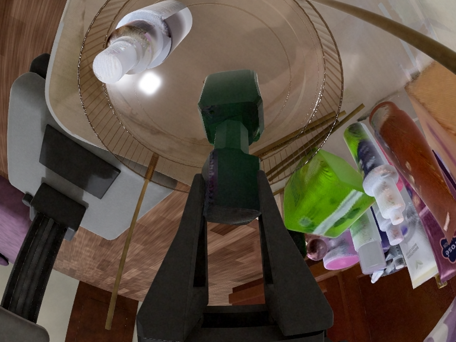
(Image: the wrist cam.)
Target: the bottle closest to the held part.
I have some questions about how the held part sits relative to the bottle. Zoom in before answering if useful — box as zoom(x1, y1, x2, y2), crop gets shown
zoom(180, 110, 300, 230)
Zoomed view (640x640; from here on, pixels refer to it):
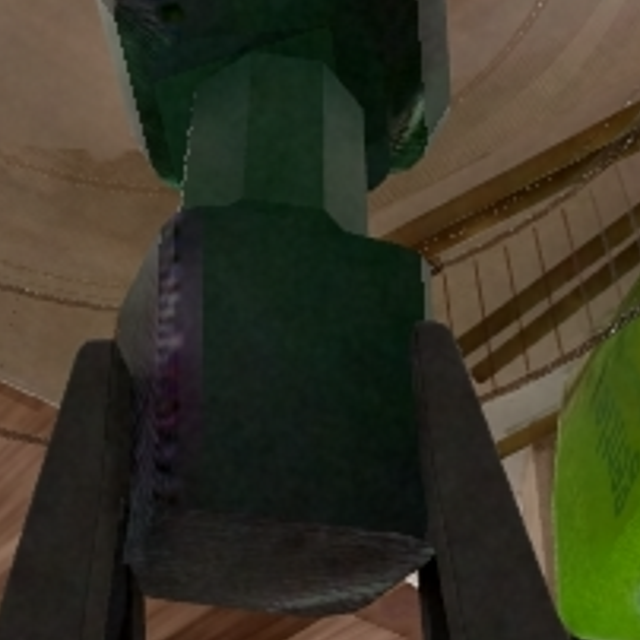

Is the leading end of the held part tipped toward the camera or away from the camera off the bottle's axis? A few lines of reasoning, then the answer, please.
If it were straight, the held part would be seen about 45° from end-on
It's seen about 57° from end-on
Its tail end leans 57 - 45 = 12° away from the camera, so its leading end points toward the camera
So: Toward

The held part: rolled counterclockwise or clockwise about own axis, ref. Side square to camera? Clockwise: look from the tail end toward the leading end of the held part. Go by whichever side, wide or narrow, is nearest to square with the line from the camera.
Clockwise

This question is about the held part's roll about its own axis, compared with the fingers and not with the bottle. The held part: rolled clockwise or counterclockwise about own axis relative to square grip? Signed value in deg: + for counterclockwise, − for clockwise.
-23

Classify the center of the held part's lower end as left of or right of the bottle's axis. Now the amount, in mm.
0.2 mm right

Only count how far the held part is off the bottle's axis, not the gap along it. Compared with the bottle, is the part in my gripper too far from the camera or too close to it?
It's too close to the camera.

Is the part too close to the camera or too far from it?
Too close

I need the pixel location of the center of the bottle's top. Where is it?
(268, 275)

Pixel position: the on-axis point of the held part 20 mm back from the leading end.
(269, 460)

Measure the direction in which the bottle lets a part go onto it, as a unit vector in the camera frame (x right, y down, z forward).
[0.03, -0.72, 0.69]

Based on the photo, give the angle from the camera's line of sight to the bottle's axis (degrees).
44

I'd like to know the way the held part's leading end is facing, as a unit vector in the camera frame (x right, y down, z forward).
[0.01, -0.85, 0.52]

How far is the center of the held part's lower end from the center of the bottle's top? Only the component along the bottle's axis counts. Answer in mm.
6.5 mm

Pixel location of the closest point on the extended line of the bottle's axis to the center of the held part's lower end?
(266, 315)

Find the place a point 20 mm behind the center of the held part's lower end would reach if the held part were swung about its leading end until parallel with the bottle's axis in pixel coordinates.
(263, 437)

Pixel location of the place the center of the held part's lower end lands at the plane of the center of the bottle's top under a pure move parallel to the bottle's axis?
(270, 257)

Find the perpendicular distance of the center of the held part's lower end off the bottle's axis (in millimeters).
2.9
